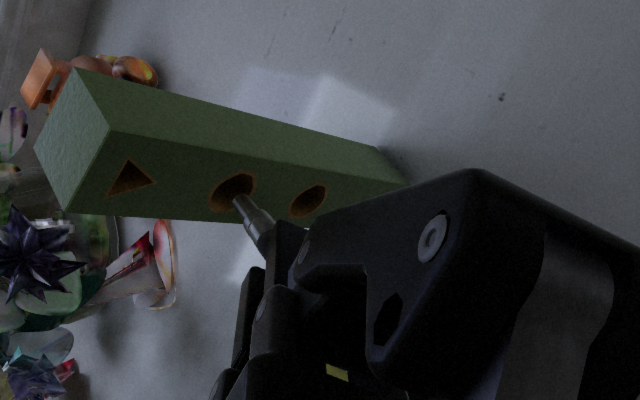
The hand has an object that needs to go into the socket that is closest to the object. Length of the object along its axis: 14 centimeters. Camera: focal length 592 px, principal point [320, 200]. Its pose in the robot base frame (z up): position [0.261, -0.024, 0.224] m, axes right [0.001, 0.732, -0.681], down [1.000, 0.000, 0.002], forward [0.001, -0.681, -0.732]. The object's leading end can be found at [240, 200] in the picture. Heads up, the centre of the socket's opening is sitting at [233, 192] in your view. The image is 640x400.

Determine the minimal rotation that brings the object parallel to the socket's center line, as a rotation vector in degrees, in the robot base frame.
[-6, 6, -10]
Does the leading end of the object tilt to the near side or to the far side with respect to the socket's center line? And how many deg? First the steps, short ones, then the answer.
If it were straight, the object would be seen about 55° from end-on
It's seen about 43° from end-on
Its tail end leans 55 - 43 = 12° to the near side, so its leading end points to the far side
Answer: 12° to the far side
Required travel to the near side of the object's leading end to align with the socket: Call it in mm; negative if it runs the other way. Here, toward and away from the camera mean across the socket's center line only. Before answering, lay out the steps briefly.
Leading end at [240, 200], socket at [233, 192]
Gap along the axis ≈ 6.0 mm
Pushed straight in, it lands at [231, 188]
Its miss has a component of 3.8 px to the near side
Scale that way ≈ 1.79 px/mm
Offset = 3.8 / 1.79 = 2.1 mm
Answer: -2.1
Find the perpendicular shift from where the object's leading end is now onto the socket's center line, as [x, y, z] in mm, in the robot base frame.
[1.2, -1.1, -1.4]
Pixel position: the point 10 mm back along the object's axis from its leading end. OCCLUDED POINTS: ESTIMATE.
[253, 217]
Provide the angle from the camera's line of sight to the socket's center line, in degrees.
54
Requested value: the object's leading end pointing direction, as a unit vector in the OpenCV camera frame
[-0.51, -0.54, 0.67]
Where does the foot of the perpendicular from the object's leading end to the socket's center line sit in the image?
[241, 204]
